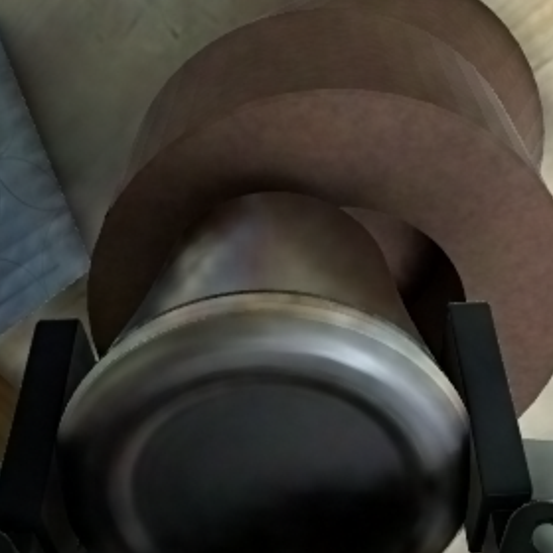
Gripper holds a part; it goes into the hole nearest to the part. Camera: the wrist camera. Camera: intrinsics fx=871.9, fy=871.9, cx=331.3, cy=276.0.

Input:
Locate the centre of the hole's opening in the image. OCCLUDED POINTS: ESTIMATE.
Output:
(334, 322)

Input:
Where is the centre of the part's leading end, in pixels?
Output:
(277, 293)

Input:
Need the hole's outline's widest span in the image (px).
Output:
265 px

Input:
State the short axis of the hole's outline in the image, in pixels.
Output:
214 px

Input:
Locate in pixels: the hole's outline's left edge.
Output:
(201, 326)

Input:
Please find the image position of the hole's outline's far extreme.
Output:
(334, 422)

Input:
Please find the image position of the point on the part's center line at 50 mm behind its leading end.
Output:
(270, 450)

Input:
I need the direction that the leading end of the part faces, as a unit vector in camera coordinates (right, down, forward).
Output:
[-0.03, -0.50, 0.87]

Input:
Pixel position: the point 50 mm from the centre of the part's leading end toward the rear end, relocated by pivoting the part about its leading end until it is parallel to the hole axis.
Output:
(272, 461)

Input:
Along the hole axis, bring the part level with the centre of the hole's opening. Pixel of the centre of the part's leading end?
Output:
(277, 263)

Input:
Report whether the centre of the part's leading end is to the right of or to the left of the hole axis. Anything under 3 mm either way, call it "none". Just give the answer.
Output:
Left

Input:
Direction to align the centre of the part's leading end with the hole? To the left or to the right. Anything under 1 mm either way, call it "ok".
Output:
Right

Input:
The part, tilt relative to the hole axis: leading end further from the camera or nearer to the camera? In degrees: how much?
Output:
Further, 3°

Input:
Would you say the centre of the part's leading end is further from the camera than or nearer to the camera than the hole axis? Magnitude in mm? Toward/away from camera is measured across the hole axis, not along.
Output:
Nearer, 16.8 mm

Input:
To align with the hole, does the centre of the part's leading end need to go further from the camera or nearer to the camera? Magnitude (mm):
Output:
Further, 16.8 mm
